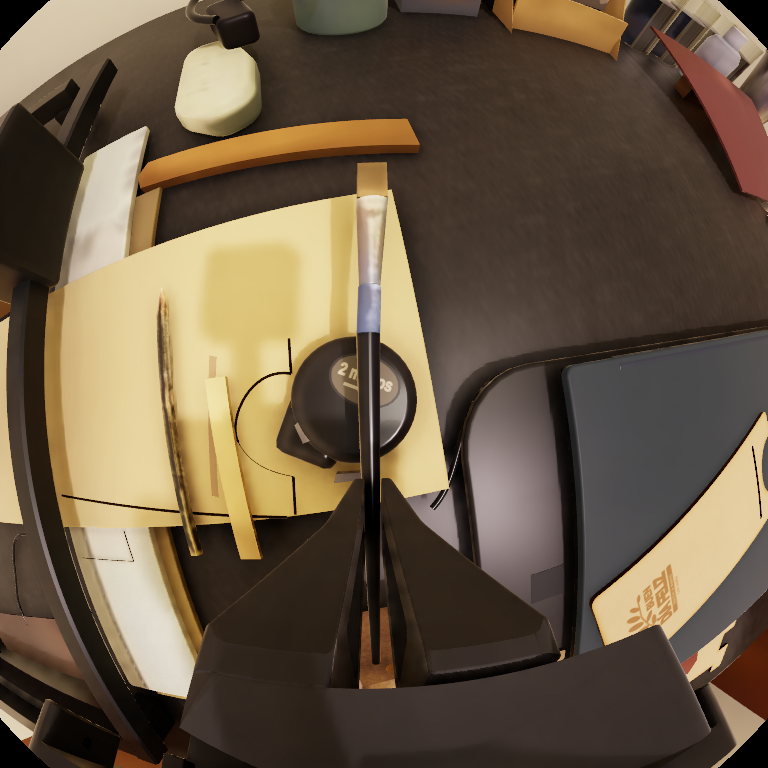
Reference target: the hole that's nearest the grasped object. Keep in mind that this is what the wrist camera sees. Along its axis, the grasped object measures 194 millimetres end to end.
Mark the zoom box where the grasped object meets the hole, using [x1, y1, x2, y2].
[310, 590, 420, 700]
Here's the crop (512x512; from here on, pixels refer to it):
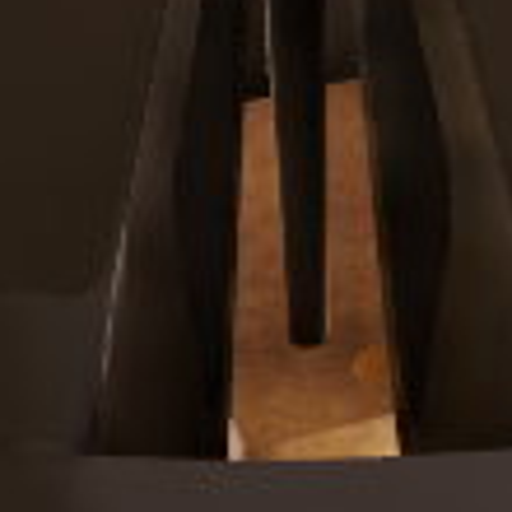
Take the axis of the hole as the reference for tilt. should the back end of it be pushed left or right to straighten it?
left
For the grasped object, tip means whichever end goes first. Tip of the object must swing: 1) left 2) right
2
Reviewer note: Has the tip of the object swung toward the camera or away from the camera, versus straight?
The tip has swung 3° away from the camera.
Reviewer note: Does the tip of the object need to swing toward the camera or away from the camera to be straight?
The tip needs to swing 3° toward the camera.
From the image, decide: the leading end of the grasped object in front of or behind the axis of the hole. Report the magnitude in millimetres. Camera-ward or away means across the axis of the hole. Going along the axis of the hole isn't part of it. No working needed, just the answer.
behind, 2.8 mm
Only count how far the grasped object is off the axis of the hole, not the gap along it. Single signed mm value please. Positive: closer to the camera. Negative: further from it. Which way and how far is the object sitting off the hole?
-2.8
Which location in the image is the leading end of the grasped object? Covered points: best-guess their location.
x=307, y=335
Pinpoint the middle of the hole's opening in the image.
x=390, y=364
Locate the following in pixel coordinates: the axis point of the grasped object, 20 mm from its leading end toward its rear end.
x=303, y=168
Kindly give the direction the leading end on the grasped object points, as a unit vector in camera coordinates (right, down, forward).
[0.01, 1.00, -0.03]
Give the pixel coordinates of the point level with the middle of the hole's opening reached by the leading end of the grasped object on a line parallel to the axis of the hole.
x=309, y=351
